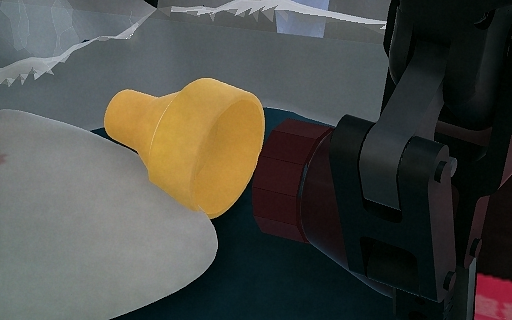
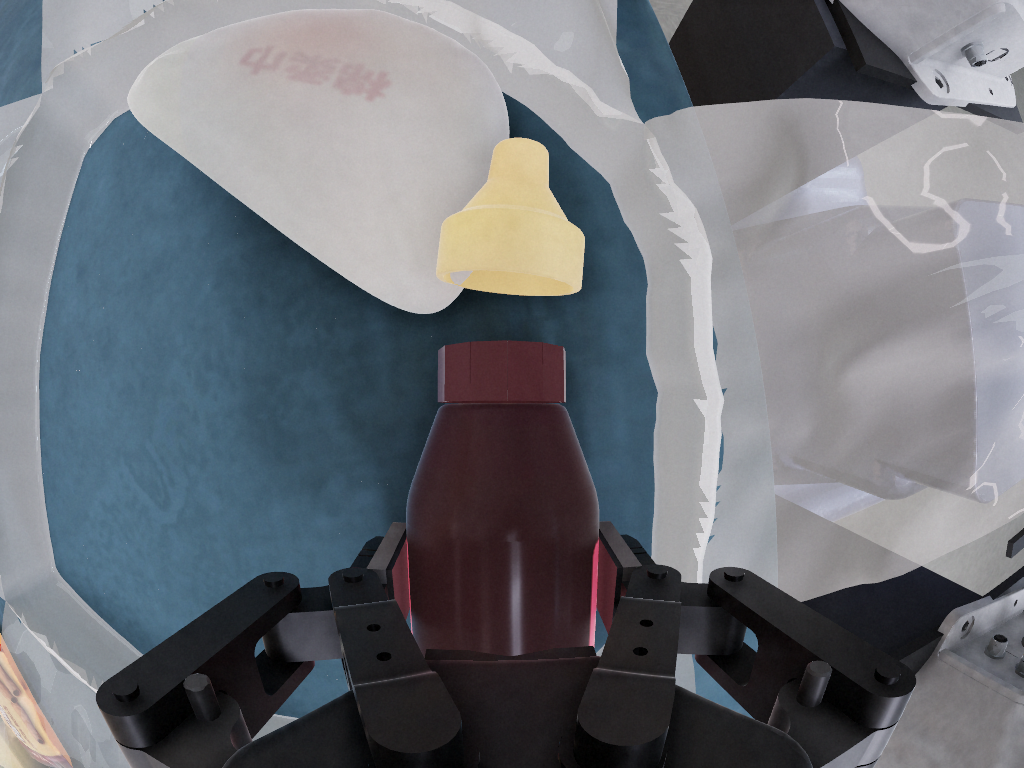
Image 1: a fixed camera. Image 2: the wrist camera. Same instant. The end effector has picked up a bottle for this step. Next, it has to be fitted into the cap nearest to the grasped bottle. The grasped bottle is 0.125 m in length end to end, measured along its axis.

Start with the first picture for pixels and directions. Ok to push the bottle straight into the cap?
No. Tilt the bottle's rear end 8° down in the image, pivoting on its leading end. Then slide it straight in.
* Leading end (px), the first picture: (281, 176)
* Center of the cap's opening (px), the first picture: (229, 157)
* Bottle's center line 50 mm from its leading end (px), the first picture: (428, 210)
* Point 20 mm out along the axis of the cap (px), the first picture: (282, 178)
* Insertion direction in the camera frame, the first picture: [-0.84, -0.33, 0.44]
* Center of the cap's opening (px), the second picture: (508, 284)
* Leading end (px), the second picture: (502, 350)
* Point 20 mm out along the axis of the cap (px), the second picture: (502, 351)
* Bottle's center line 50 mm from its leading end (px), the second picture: (502, 521)
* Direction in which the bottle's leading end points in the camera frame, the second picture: [0.00, -1.00, 0.07]
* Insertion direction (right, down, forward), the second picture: [0.09, -0.99, -0.04]
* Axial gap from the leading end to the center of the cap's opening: 20 mm
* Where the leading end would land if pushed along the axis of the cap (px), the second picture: (508, 283)
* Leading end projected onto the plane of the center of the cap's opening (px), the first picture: (229, 155)
